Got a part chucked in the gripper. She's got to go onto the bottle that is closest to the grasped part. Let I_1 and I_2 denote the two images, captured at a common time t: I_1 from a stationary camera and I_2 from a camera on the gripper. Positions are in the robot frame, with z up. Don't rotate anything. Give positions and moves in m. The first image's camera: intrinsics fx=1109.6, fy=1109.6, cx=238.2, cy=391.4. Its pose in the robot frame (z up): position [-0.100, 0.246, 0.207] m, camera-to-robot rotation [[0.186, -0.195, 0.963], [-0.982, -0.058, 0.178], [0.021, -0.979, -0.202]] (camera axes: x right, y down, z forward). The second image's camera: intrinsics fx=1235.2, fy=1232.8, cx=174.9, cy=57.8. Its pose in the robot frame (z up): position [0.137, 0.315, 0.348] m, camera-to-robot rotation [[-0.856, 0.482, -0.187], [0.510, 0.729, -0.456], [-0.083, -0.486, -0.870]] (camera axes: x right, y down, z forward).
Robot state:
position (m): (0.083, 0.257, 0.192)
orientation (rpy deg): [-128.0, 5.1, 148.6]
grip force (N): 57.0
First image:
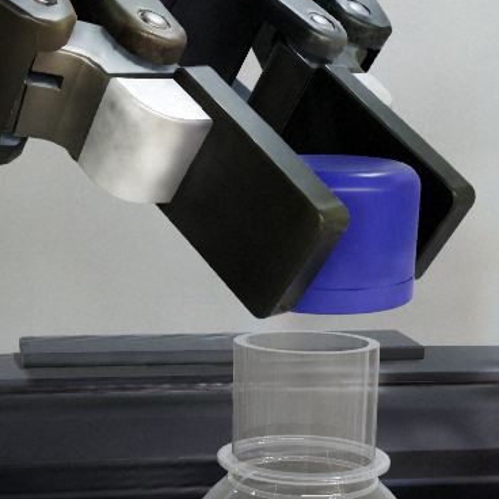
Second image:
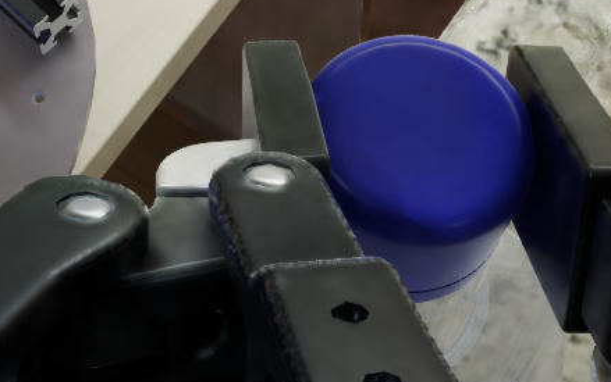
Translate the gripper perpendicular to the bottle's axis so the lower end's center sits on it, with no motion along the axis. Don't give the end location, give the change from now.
(0.000, 0.003, 0.000)
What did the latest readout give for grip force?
57.0 N
